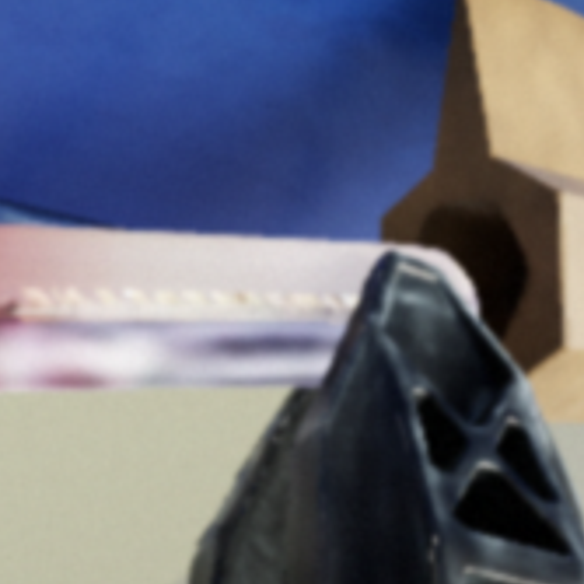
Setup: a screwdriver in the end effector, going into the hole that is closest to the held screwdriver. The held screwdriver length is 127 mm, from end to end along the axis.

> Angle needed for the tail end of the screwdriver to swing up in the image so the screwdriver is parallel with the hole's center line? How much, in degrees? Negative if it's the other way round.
3
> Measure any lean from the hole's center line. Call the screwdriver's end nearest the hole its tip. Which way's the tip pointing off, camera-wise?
Toward the camera.
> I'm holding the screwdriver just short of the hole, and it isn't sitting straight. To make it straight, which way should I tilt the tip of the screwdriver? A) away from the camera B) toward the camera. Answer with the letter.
A
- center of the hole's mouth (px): (462,275)
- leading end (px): (450,315)
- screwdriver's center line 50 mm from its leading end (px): (74,307)
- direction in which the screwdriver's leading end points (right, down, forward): [0.82, 0.15, 0.56]
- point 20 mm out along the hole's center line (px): (352,260)
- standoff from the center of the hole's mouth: 1.6 mm
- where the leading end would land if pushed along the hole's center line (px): (458,315)
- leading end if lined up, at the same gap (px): (454,274)
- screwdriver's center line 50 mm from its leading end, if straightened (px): (106,284)
